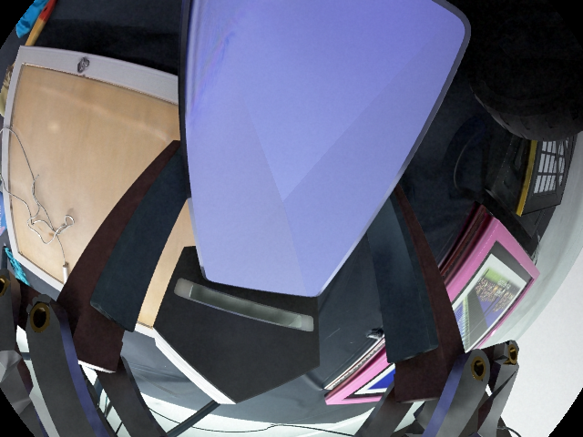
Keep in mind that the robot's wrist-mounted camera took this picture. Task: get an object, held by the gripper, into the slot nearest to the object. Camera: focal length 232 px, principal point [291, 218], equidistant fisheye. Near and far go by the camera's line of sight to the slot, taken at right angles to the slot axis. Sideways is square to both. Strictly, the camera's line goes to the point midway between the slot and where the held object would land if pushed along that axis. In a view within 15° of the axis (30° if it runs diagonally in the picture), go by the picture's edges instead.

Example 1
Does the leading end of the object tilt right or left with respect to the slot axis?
right

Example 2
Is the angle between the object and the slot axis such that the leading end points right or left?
right

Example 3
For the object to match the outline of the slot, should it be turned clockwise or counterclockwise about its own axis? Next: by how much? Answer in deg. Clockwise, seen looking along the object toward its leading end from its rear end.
clockwise, 1 deg

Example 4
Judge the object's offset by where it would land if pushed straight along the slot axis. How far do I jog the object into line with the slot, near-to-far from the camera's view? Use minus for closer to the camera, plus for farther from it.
-14 mm

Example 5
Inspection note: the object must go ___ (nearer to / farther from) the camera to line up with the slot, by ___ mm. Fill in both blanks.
Nearer to, 14 mm

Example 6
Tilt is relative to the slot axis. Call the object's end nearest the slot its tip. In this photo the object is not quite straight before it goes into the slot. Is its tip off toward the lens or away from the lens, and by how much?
Away from the lens, 12°

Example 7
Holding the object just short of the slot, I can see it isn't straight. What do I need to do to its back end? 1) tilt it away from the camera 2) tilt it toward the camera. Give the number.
1
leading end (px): [261, 285]
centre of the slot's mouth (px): [248, 308]
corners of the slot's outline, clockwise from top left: [192, 283], [301, 315], [301, 328], [188, 297]
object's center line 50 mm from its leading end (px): [273, 237]
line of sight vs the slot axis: 29 deg
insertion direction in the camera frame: [-0.45, 0.67, 0.59]
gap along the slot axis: 8 mm
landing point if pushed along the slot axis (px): [257, 291]
